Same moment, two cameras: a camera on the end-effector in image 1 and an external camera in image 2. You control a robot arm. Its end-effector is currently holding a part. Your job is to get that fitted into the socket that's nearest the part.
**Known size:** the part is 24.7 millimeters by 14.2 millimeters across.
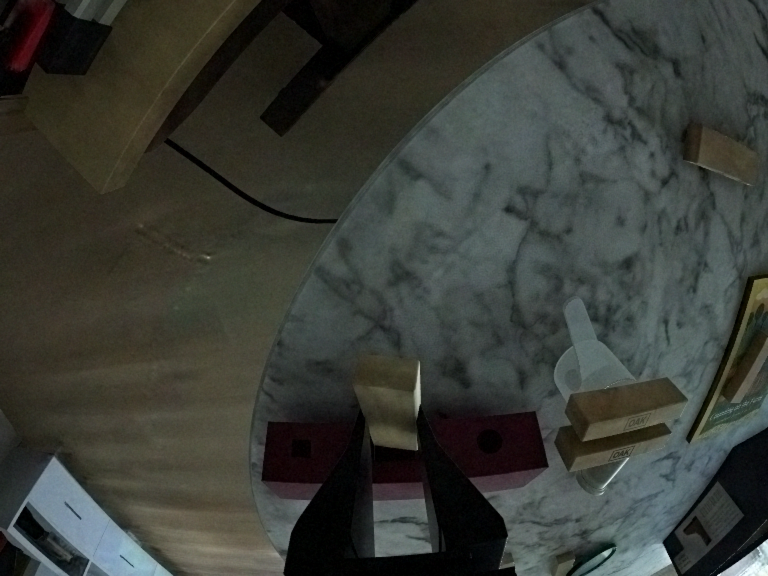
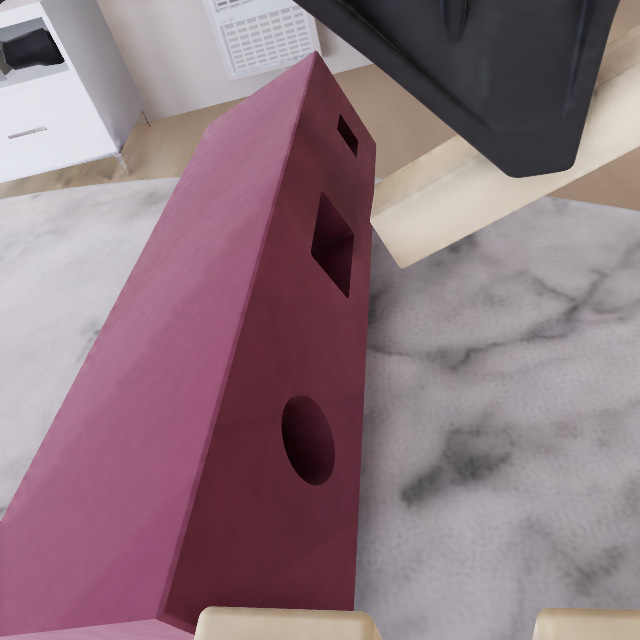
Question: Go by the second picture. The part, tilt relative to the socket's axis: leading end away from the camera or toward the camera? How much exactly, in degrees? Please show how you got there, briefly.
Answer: Leading end at (386, 225)
50 mm back along its center line: (600, 104)
If it were straight, that would be at (609, 119)
The difference has a component of 1.9 px away from the camera
At about 0.53 px/mm, that's 1.9 / 0.53 = 3.6 mm
Its rear end leans asin(3.6 / 50) = 4° that way, so its leading end points toward the camera
=> 4° toward

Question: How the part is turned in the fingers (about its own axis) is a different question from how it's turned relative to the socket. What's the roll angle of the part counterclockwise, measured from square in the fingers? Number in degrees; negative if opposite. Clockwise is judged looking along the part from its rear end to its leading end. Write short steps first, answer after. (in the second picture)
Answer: Across its leading end, its midline runs from (370, 201) to (401, 248)
Square in the fingers, that would run from (370, 204) to (401, 245)
So it's rolled about 13° clockwise
=> -13

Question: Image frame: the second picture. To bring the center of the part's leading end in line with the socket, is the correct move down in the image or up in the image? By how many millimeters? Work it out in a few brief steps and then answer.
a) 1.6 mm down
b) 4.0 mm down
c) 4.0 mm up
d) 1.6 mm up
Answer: Leading end at (386, 225), socket at (334, 242)
Gap along the axis ≈ 13.7 mm
Pushed straight in, it lands at (338, 248)
Its miss has a component of 6.5 px down in the image
Scale that way ≈ 4.01 px/mm
Offset = 6.5 / 4.01 = 1.6 mm
=> d

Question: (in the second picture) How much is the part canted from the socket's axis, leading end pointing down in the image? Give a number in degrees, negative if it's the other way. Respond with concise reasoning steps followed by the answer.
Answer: Leading end at (386, 225)
50 mm back along its center line: (600, 104)
If it were straight, that would be at (609, 119)
The difference has a component of 17.2 px up in the image
At about 5.05 px/mm, that's 17.2 / 5.05 = 3.4 mm
Its rear end leans asin(3.4 / 50) = 4° that way, so its leading end points down in the image
=> +4

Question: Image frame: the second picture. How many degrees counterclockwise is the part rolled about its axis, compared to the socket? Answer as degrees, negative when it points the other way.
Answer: -12

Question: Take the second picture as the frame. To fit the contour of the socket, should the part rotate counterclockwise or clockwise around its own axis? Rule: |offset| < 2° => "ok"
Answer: counterclockwise
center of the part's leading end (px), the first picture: (397, 436)
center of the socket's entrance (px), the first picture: (396, 448)
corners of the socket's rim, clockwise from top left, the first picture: (373, 436), (418, 434), (420, 459), (374, 461)
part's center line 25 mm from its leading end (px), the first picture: (394, 420)
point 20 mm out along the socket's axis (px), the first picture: (398, 435)
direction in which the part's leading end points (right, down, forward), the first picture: [0.09, 0.67, 0.73]
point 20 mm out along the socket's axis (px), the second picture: (406, 208)
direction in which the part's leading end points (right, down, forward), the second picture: [-0.82, 0.42, 0.40]
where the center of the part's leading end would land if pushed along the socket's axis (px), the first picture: (396, 445)

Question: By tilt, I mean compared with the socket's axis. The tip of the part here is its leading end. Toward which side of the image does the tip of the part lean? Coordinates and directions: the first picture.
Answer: Right

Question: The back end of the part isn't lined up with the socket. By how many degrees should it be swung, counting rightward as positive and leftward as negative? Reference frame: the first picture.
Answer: +5°
